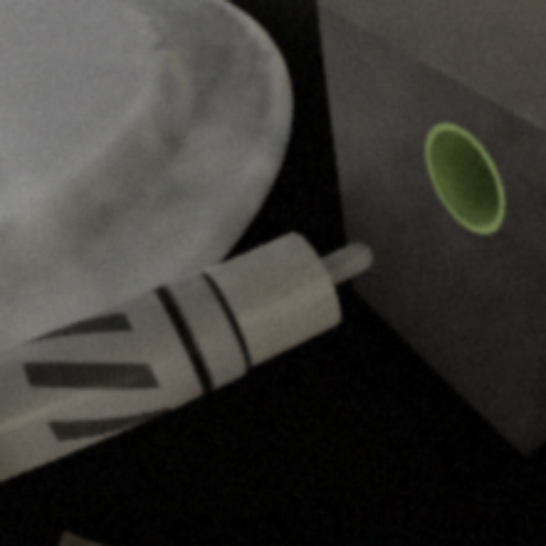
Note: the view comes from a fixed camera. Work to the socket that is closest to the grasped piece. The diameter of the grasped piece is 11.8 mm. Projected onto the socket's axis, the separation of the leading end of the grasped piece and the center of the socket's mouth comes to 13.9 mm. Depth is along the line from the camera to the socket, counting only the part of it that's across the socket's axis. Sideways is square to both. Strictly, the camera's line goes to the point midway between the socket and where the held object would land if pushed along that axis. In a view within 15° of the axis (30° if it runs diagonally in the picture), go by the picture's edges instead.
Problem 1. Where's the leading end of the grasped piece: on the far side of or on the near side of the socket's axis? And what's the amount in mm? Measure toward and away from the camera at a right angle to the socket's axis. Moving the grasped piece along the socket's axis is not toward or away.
1.7 mm to the far side

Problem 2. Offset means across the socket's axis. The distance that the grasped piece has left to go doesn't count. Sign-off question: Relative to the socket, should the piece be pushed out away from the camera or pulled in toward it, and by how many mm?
In toward the camera, 1.7 mm
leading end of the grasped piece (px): (370, 251)
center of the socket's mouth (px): (463, 179)
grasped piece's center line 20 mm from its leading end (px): (206, 329)
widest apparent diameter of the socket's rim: 105 px
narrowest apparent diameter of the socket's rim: 55 px
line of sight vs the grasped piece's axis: 68 degrees
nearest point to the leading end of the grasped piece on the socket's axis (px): (365, 230)
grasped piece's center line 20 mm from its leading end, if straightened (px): (208, 332)
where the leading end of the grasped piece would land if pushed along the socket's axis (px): (466, 200)
